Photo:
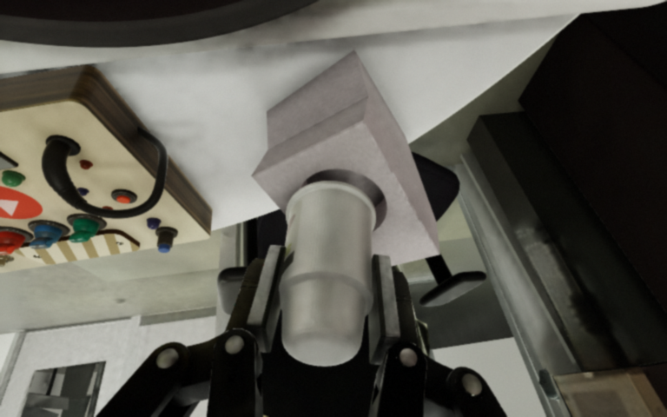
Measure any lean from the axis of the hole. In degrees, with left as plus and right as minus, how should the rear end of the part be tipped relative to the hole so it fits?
+7°
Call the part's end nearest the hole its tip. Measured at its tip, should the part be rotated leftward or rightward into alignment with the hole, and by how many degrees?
Rightward, 7°
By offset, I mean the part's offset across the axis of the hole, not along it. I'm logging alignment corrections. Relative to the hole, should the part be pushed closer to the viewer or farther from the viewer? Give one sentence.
It should be pushed closer to the viewer.
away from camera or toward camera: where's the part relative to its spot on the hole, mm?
away from camera, 3 mm
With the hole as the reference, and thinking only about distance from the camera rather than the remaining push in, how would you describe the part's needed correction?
Closer to the camera
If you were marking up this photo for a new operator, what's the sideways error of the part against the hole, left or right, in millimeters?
Left, 4 mm
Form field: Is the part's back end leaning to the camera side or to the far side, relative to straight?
The back end leans 2° to the camera side.
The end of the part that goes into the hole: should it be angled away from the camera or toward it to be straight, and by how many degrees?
Toward the camera, 2°
